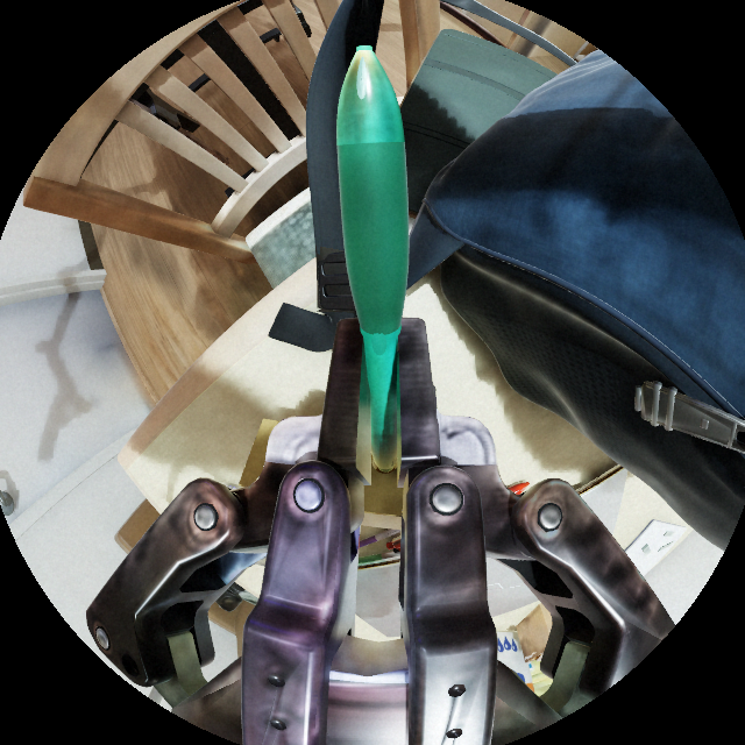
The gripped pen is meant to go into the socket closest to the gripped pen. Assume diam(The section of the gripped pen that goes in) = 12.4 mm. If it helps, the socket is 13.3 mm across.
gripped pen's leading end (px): [385, 465]
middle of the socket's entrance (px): [385, 461]
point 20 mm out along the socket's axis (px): [384, 444]
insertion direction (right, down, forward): [0.05, 0.65, 0.75]
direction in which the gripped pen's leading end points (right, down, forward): [0.05, 0.66, 0.75]
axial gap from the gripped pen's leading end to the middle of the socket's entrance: 0.37 cm
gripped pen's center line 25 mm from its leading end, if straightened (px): [385, 443]
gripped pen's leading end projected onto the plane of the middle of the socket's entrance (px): [385, 468]
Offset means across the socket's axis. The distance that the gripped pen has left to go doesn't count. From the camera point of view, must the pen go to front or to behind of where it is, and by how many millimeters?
To behind, 3.7 mm
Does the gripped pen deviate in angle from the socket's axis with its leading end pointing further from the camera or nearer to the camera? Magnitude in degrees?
0°
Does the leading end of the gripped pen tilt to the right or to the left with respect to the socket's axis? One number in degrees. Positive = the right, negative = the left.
0
